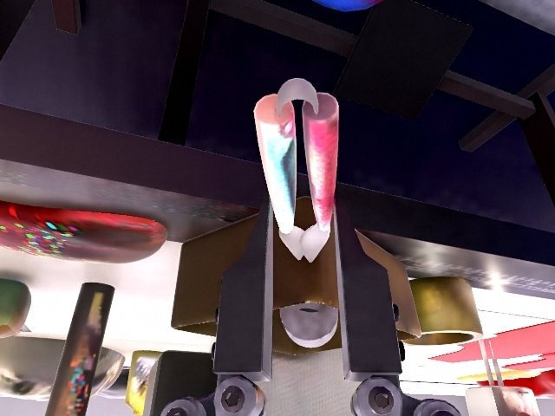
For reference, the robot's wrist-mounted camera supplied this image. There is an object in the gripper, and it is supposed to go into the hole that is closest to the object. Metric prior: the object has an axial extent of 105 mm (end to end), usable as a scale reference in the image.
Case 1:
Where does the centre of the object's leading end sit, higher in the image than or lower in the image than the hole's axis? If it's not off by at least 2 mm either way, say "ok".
ok
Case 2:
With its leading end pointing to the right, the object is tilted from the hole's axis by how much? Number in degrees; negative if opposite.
-1.5
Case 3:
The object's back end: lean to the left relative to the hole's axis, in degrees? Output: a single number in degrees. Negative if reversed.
-1.5
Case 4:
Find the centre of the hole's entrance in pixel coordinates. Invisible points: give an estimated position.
[308, 310]
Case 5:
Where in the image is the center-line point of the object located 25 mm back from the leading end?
[303, 237]
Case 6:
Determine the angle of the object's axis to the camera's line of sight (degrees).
22.6
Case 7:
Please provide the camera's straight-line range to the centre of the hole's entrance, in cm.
26.5 cm
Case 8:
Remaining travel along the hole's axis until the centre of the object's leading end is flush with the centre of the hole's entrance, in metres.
Unclear when looking along the axis: roughly 0.0880 to 0.1150 m. A side view would help.
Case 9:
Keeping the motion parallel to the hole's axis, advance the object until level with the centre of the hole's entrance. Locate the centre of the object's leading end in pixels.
[312, 310]
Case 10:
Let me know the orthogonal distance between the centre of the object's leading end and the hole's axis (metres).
0.0024
